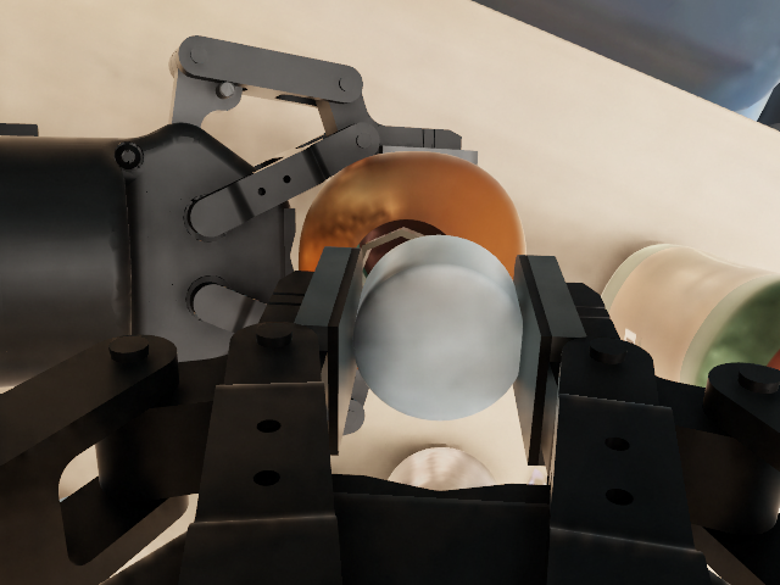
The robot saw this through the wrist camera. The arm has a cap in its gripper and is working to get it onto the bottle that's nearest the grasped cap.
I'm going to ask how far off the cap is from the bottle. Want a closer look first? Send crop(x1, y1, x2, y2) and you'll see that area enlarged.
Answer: crop(290, 150, 600, 460)
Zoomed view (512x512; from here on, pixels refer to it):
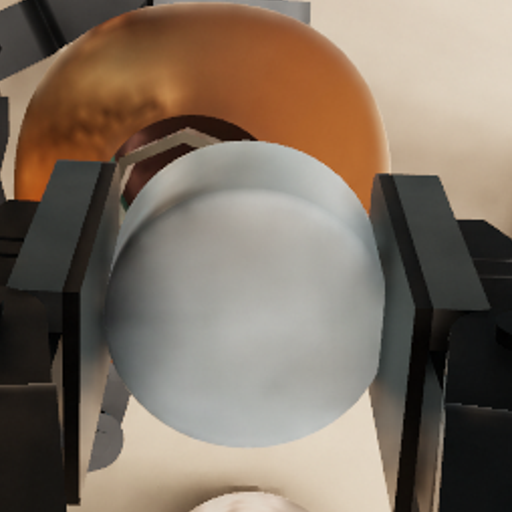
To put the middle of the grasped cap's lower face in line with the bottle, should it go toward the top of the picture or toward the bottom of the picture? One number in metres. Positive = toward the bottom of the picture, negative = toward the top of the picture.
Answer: -0.0013
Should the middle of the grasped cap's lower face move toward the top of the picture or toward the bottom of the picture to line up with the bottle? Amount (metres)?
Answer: up, 0.0013 m
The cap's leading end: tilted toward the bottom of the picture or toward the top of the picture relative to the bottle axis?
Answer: up
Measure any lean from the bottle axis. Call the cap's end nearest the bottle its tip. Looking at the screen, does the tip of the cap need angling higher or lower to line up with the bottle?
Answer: Lower
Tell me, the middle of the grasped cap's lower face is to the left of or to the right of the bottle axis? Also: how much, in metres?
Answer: right, 0.0085 m
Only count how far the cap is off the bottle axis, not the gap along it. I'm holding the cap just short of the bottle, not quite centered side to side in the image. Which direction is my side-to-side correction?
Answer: Leftward.
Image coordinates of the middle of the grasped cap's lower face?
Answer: (245, 261)
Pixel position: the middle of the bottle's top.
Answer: (184, 222)
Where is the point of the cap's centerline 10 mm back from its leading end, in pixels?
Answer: (246, 298)
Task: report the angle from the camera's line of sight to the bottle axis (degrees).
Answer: 7 degrees
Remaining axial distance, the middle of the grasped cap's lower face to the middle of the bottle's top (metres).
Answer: Unclear when looking along the axis: probably 0.0260 to 0.0460 m. A look from the side would settle it.
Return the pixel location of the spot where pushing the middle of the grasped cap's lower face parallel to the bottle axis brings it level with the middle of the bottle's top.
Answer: (246, 232)
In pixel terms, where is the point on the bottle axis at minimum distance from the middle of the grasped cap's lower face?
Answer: (171, 249)
